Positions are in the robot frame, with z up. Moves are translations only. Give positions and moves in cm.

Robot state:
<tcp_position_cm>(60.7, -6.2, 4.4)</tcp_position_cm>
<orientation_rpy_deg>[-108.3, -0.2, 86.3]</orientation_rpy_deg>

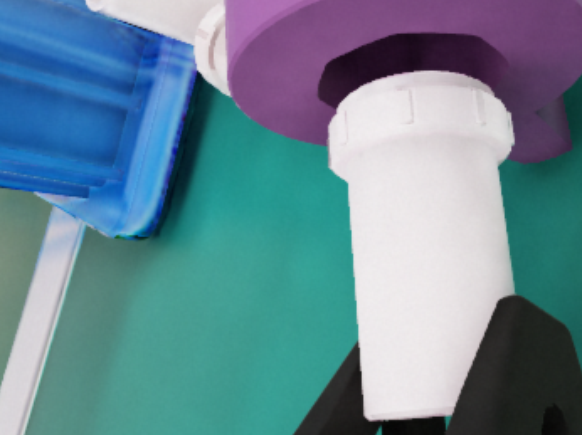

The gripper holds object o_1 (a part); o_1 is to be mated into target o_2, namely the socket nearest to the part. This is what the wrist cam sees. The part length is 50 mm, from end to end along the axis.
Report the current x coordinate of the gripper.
60.7
